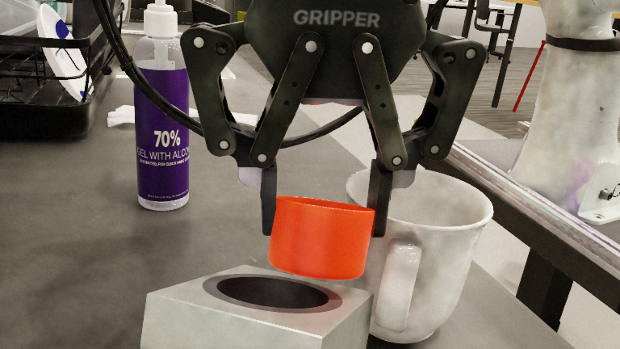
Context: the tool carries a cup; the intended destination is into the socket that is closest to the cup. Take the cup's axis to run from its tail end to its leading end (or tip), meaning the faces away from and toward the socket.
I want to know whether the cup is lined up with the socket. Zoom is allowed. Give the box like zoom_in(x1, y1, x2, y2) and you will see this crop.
zoom_in(140, 9, 480, 349)
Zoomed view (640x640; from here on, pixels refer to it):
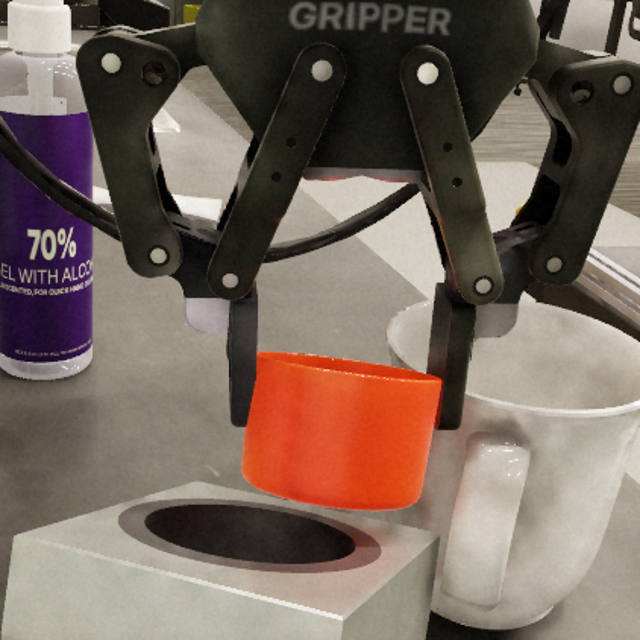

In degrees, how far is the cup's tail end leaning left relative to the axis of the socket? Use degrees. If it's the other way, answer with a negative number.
0

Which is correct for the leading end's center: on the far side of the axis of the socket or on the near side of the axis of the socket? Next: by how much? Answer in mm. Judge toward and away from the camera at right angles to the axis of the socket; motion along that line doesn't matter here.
15 mm to the far side
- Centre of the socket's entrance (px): [251, 531]
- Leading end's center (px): [329, 489]
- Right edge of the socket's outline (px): [355, 545]
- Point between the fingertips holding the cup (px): [341, 423]
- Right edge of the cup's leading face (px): [417, 501]
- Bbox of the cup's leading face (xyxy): [242, 469, 416, 513]
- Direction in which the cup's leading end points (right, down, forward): [-0.14, 0.99, 0.02]

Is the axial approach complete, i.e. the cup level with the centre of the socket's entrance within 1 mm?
No
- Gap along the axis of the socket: 11 mm
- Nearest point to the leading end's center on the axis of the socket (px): [256, 491]
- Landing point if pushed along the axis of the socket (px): [324, 527]
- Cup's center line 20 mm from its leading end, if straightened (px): [339, 419]
